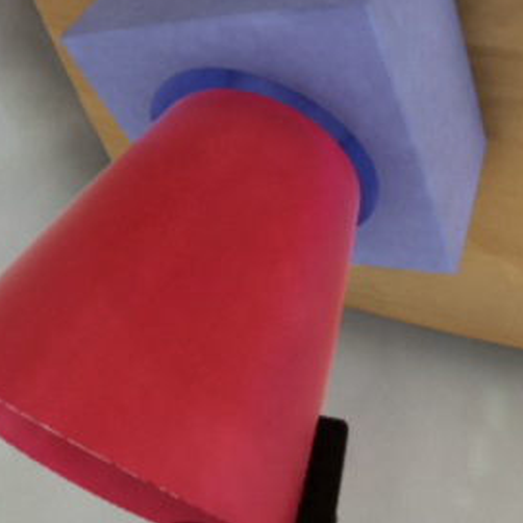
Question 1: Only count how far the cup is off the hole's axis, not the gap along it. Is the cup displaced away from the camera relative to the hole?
No
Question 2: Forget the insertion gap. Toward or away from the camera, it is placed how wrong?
Too much toward the camera
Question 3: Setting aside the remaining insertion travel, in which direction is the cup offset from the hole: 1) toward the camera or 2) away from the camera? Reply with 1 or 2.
1
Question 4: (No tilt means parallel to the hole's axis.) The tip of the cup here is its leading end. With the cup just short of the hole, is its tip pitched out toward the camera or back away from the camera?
Back away from the camera
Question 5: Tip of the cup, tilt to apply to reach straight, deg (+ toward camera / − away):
7°
